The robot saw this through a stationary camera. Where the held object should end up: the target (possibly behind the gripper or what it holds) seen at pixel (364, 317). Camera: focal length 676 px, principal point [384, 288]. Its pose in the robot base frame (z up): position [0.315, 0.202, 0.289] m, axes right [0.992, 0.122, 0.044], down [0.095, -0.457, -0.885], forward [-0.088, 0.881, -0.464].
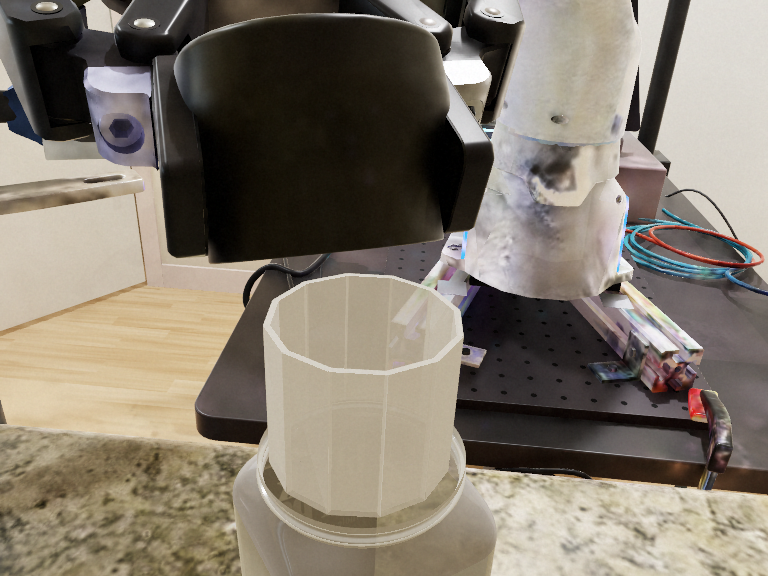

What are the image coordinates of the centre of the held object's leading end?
[328, 252]
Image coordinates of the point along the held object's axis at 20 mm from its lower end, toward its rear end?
[317, 152]
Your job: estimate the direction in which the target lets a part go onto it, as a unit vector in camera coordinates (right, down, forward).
[-0.04, 0.88, 0.46]
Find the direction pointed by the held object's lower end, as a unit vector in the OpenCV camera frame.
[0.10, 0.99, 0.08]
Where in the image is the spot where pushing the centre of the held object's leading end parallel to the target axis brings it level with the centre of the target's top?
[327, 310]
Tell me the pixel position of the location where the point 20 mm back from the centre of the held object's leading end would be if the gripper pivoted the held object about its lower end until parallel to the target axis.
[328, 156]
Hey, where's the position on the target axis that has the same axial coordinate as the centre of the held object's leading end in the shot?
[366, 259]
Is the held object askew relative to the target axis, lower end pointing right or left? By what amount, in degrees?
7 degrees right
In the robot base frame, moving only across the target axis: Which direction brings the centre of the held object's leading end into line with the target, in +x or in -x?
+x
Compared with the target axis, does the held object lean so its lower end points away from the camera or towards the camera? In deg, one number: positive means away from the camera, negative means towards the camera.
-24
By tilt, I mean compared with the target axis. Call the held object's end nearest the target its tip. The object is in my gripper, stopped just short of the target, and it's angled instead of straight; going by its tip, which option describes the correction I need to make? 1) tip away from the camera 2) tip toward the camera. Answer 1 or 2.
1
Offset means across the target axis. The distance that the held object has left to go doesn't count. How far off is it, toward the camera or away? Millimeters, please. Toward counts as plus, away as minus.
-3 mm
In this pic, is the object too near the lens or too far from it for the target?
Too far
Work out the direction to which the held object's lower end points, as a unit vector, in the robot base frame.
[0.18, -0.37, -0.91]
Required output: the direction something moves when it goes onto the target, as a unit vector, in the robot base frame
[0.00, 0.00, -1.00]
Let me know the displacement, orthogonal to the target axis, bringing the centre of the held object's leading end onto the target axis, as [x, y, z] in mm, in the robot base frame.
[8.1, -1.6, 0.0]
